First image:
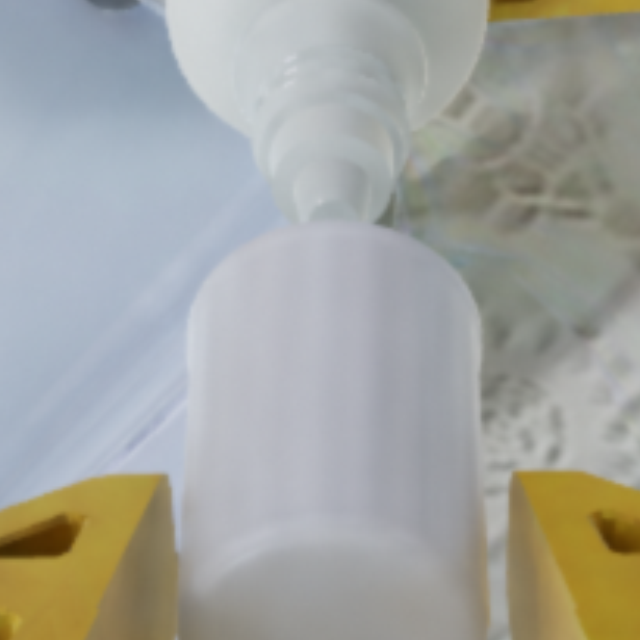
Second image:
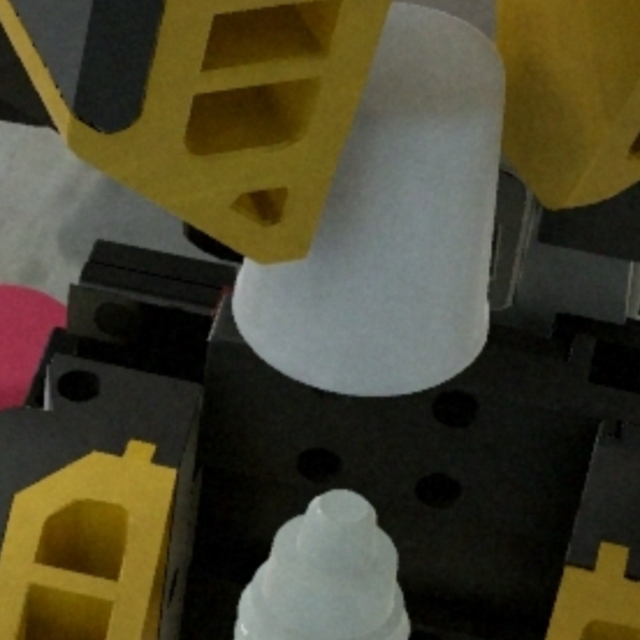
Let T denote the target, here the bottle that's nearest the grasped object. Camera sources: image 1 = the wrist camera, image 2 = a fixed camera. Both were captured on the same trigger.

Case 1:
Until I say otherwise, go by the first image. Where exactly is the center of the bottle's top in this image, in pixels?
(333, 221)
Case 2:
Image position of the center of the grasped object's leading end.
(334, 338)
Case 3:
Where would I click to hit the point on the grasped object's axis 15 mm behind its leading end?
(333, 469)
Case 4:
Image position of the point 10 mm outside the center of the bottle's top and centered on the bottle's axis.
(333, 280)
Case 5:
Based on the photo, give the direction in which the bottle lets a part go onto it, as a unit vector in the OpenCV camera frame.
[-0.01, -0.43, 0.90]
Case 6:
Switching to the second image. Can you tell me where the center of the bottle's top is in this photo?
(343, 505)
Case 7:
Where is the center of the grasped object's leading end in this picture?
(359, 316)
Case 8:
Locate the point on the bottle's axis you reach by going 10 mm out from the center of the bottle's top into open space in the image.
(355, 430)
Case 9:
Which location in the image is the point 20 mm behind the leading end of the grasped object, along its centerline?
(383, 148)
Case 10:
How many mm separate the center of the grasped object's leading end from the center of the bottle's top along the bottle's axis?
22.1 mm
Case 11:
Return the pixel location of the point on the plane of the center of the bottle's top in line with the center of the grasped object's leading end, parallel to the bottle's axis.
(333, 487)
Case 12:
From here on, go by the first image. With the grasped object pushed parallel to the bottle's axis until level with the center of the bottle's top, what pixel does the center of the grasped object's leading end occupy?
(333, 196)
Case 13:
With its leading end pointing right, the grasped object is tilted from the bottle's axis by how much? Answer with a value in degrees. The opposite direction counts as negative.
0
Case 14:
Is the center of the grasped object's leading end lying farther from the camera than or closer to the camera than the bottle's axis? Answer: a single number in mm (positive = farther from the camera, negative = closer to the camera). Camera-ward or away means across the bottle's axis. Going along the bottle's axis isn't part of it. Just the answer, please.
-2.9
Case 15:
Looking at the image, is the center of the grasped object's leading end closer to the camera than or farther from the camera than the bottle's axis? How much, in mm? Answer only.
2.9 mm closer
